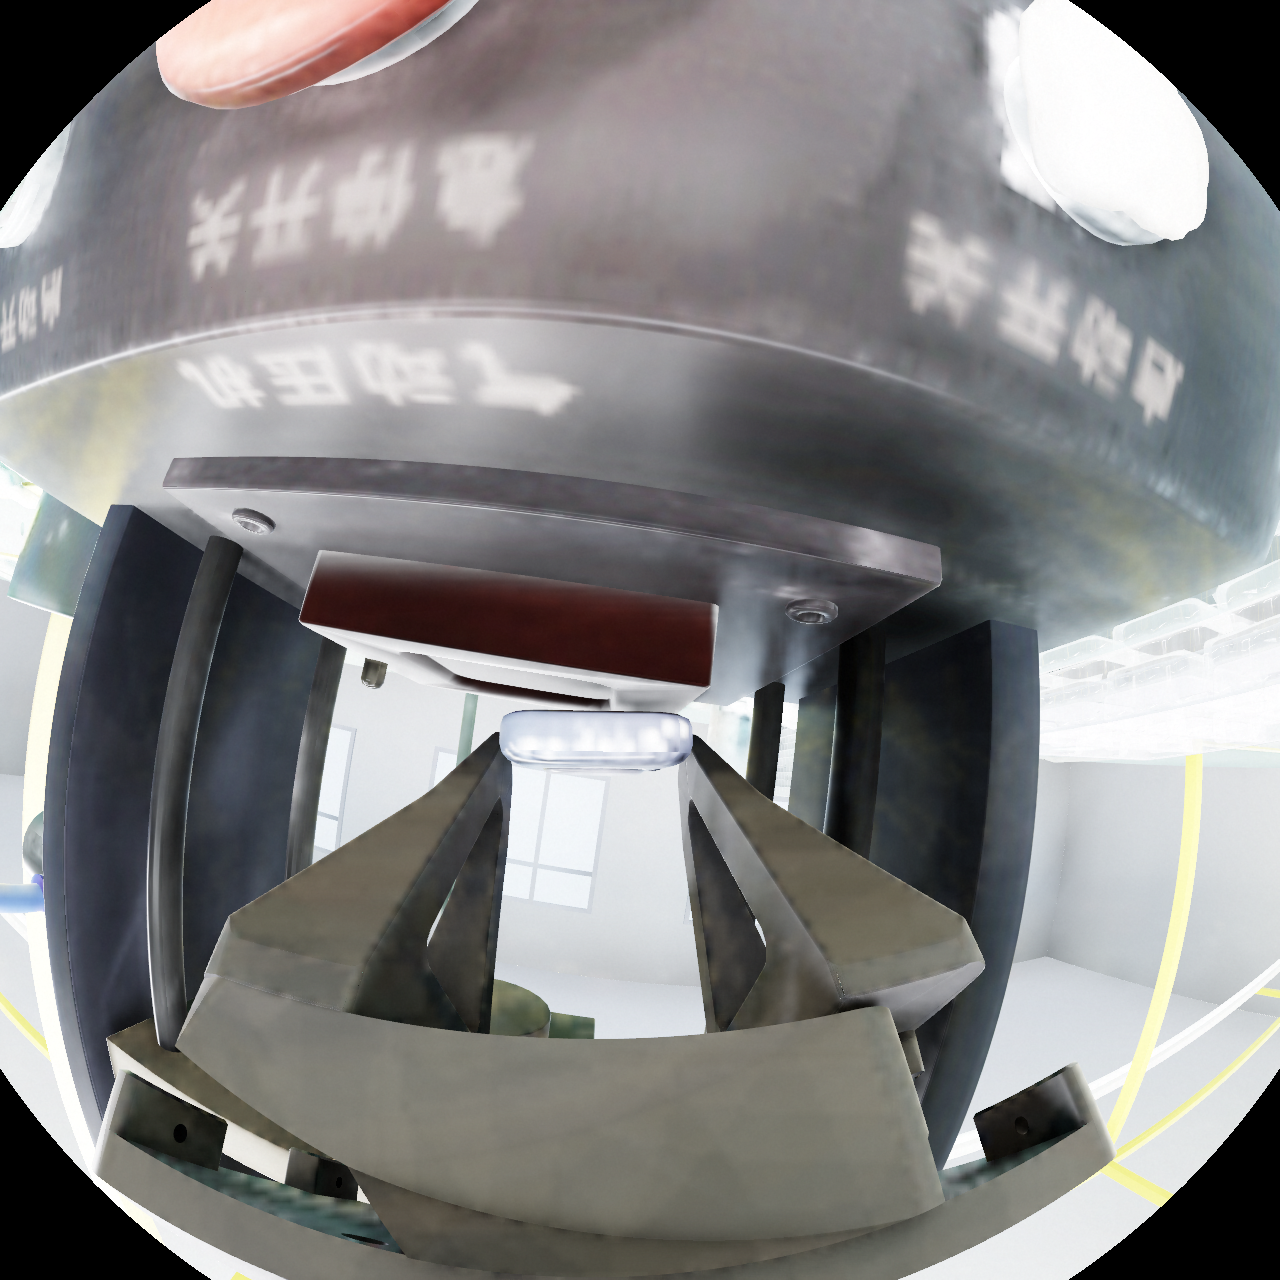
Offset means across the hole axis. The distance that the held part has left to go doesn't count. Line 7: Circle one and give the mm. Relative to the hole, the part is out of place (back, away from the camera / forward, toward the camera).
Forward, toward the camera, 8.2 mm

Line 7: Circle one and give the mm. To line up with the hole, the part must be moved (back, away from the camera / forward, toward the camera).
Back, away from the camera, 8.2 mm

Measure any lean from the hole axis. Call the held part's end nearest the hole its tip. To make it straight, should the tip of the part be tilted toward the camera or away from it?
The tip should be tilted 3.3° toward the camera.

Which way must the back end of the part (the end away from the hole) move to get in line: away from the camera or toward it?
Away from the camera

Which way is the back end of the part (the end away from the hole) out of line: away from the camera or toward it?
Toward it

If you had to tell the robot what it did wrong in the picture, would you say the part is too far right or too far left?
I'd say it's too far right.

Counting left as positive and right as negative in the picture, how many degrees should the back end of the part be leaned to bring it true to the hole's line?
7.7°

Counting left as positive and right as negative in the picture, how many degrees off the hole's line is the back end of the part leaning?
-7.7°
